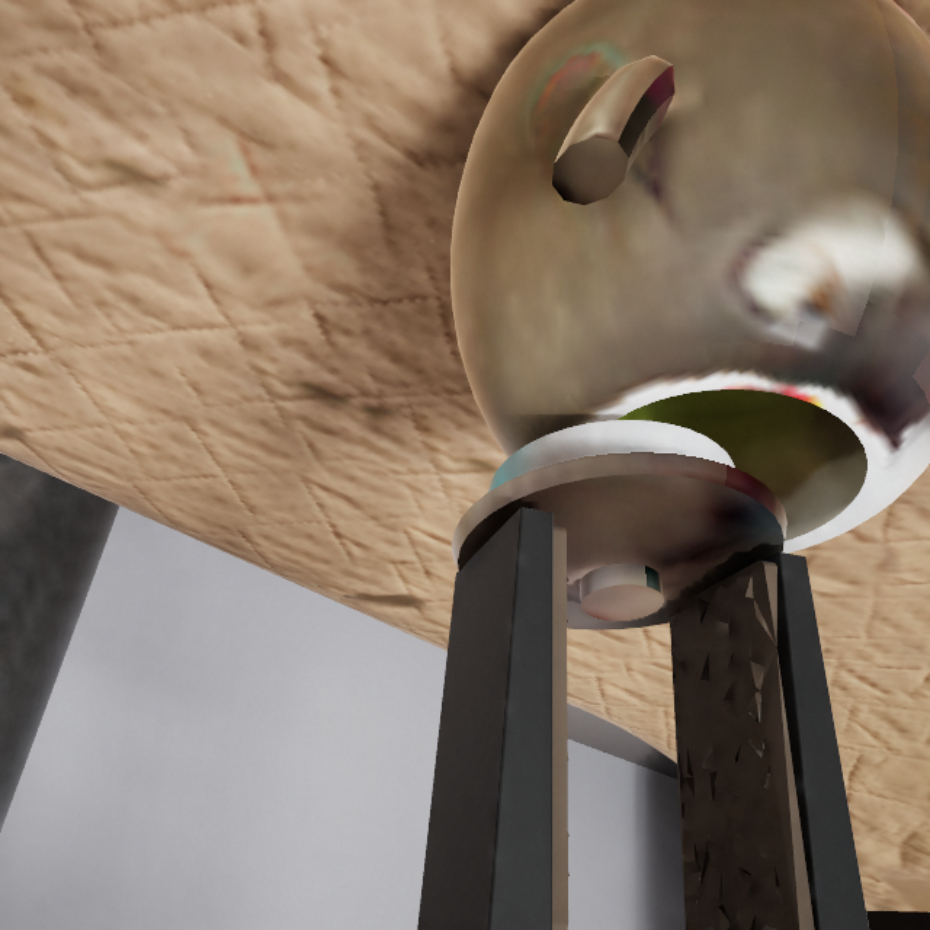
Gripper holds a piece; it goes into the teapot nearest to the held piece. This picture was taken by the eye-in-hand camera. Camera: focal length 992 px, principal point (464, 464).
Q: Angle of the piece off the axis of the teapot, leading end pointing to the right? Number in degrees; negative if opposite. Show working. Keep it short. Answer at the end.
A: Leading end at (611, 493)
10 mm back along its center line: (617, 554)
If it were straight, that would be at (609, 552)
The difference has a component of 7.3 px to the right
At about 7.31 px/mm, that's 7.3 / 7.31 = 1.0 mm
Its tail end leans asin(1.0 / 10) = 6° that way, so its leading end points to the left
So: -6
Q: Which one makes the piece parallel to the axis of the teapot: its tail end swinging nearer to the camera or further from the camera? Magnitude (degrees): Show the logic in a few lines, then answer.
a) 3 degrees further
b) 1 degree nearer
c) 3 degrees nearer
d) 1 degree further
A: Leading end at (611, 493)
10 mm back along its center line: (617, 554)
If it were straight, that would be at (609, 552)
The difference has a component of 1.7 px further from the camera
At about 3.77 px/mm, that's 1.7 / 3.77 = 0.5 mm
Its tail end leans asin(0.5 / 10) = 3° that way, so its leading end points nearer to the camera
So: c
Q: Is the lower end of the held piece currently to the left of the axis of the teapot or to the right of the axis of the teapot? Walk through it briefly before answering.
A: Leading end at (611, 493), teapot at (719, 479)
Gap along the axis ≈ 2.5 mm
Pushed straight in, it lands at (611, 479)
Its miss has a component of 107.8 px to the left
Scale that way ≈ 7.09 px/mm
Offset = 107.8 / 7.09 = 15.2 mm
So: Left
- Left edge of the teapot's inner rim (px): (579, 480)
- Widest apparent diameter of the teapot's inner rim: 288 px
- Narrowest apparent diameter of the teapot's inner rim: 160 px
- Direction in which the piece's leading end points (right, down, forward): [0.00, -0.83, 0.56]
